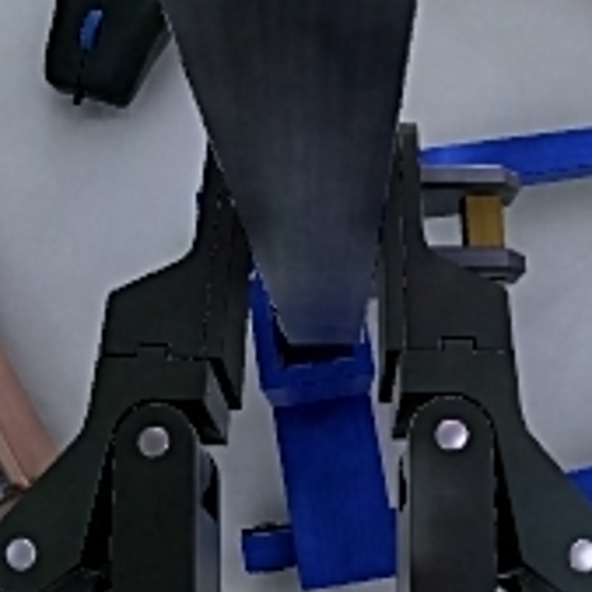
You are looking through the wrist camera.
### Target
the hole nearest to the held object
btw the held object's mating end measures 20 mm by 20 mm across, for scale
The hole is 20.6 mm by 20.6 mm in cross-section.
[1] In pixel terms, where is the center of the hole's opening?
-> (309, 326)
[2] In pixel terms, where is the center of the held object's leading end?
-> (324, 307)
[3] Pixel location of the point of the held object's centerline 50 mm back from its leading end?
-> (320, 254)
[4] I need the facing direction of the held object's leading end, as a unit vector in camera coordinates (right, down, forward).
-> [-0.02, 0.29, 0.96]
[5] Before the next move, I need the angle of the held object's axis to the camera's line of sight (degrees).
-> 13°
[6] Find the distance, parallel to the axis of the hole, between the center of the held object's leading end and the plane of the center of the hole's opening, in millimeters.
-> Hard to tell when looking along the axis: roughly 11 to 34 mm. A side view would help.
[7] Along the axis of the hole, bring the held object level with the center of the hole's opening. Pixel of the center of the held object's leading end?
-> (325, 319)
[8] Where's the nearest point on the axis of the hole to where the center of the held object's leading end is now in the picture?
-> (307, 314)
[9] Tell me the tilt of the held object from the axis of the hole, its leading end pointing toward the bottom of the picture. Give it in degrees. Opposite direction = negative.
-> -1
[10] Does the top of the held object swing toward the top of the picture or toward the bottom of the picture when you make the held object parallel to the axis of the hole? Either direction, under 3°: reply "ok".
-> ok
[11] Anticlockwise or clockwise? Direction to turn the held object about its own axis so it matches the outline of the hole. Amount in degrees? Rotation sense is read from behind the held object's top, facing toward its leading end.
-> anticlockwise, 9°
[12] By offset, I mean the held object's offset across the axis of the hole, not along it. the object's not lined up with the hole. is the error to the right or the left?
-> to the right
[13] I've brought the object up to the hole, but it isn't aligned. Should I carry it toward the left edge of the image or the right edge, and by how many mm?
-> The left edge, 4 mm
